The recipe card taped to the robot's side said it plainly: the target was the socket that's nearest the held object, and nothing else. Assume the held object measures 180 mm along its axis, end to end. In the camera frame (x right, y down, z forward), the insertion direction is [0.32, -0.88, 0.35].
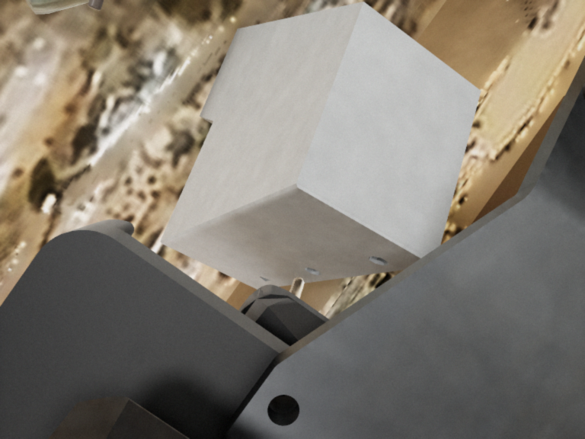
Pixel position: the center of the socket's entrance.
(313, 271)

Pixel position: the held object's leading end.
(299, 278)

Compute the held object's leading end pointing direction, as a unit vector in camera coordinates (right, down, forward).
[0.29, -0.85, 0.44]

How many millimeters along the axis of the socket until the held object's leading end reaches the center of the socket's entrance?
1 mm

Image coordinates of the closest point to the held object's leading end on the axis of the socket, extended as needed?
(312, 274)

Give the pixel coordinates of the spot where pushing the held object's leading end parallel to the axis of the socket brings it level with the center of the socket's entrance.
(300, 275)

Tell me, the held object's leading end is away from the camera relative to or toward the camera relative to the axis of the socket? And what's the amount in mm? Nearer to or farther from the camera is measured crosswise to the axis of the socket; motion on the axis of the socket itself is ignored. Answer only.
Away, 9 mm

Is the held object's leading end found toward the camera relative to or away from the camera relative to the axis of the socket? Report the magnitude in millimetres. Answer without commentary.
Away, 9 mm

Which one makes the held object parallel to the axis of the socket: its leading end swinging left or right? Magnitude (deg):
Right, 1°

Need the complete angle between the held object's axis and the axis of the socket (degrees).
6°
